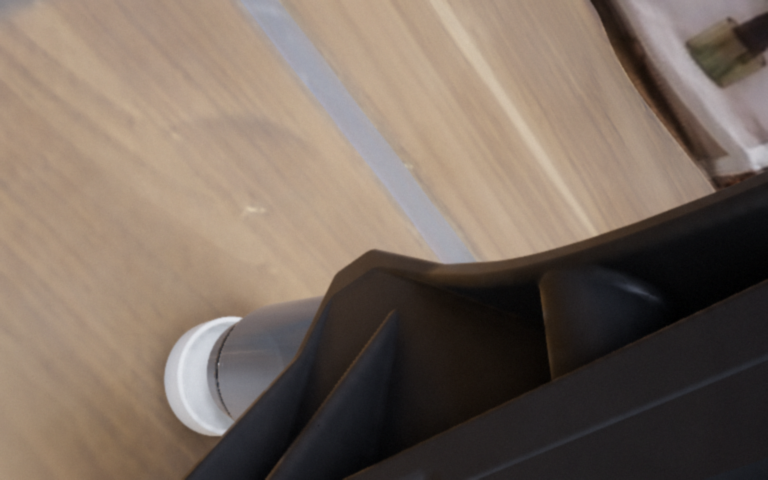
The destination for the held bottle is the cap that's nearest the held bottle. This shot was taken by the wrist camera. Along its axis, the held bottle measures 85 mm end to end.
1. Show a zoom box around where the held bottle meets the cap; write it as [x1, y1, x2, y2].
[140, 280, 340, 480]
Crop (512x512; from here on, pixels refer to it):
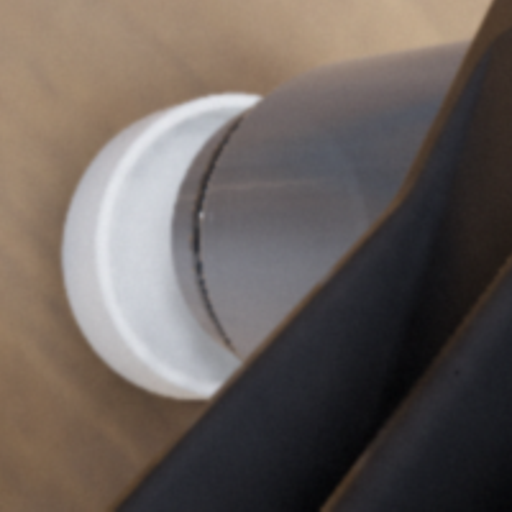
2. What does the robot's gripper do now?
Swing the held bottle's rear end 4.3 deg up in the image and 4.3 deg away from the camera, pivoting on its leading end. Then slide it straight in.
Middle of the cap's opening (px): (242, 241)
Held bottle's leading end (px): (299, 230)
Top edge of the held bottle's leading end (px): (286, 97)
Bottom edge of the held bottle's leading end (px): (313, 366)
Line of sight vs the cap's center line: 27.5 deg
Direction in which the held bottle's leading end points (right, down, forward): [-0.59, 0.15, 0.79]
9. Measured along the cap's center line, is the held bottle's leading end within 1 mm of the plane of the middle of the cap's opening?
No
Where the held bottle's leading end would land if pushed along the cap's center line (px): (244, 240)
